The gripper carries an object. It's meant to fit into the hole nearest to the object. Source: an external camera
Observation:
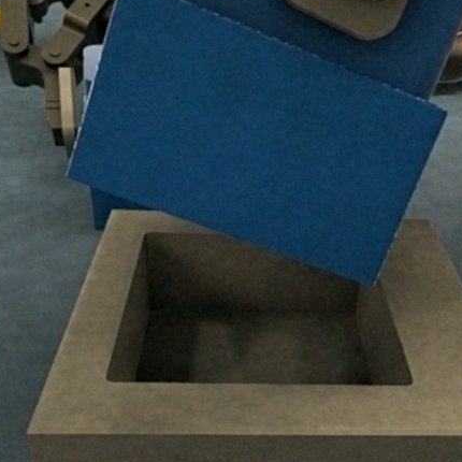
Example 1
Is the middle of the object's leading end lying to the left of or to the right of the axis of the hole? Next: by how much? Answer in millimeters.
8.1 mm left

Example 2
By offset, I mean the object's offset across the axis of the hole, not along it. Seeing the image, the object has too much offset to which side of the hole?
The left

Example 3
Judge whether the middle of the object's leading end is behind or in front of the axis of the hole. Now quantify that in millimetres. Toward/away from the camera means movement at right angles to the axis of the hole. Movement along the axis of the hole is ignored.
8.4 mm behind

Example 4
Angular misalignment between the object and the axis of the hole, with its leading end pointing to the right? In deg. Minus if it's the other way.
-18

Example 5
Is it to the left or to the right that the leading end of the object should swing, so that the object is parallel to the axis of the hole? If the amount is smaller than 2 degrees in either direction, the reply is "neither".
Right

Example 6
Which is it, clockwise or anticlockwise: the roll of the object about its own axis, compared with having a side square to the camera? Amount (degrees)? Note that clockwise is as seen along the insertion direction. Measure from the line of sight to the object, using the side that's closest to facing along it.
3 degrees anticlockwise

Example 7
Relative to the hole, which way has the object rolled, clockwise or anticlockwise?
Clockwise

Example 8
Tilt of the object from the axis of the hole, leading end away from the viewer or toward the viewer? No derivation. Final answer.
Toward
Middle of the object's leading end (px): (229, 205)
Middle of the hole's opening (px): (259, 297)
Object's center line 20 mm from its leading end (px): (258, 126)
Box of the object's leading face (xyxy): [63, 146, 376, 288]
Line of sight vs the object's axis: 80 degrees
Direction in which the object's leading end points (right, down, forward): [-0.36, 0.89, 0.27]
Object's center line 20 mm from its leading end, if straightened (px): (230, 125)
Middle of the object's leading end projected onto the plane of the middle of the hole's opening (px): (228, 278)
